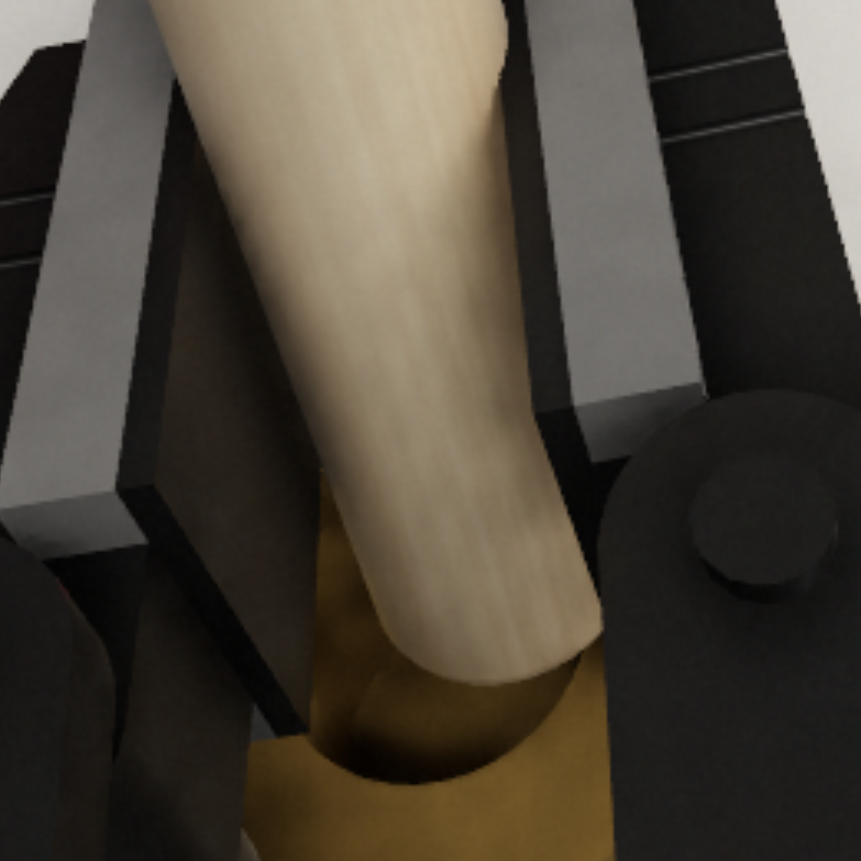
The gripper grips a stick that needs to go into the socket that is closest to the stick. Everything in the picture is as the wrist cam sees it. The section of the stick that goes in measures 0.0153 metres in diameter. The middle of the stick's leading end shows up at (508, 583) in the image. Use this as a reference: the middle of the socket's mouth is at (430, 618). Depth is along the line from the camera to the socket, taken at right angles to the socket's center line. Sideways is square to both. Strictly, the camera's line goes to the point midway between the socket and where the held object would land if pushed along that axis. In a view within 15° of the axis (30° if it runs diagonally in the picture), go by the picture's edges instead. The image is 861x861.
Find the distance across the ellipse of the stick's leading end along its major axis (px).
263 px
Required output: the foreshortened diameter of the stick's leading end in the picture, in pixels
203 px
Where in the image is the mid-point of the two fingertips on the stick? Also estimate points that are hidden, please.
(403, 90)
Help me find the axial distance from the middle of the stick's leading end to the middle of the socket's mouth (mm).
2.6 mm
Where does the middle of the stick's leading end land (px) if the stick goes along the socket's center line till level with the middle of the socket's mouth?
(517, 605)
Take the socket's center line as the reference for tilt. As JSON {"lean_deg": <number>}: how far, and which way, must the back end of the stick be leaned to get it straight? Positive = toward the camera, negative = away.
{"lean_deg": 12}
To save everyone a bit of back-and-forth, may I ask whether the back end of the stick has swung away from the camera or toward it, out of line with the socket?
Away
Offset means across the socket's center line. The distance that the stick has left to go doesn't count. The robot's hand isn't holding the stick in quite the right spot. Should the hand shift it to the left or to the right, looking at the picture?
It should shift it to the left.
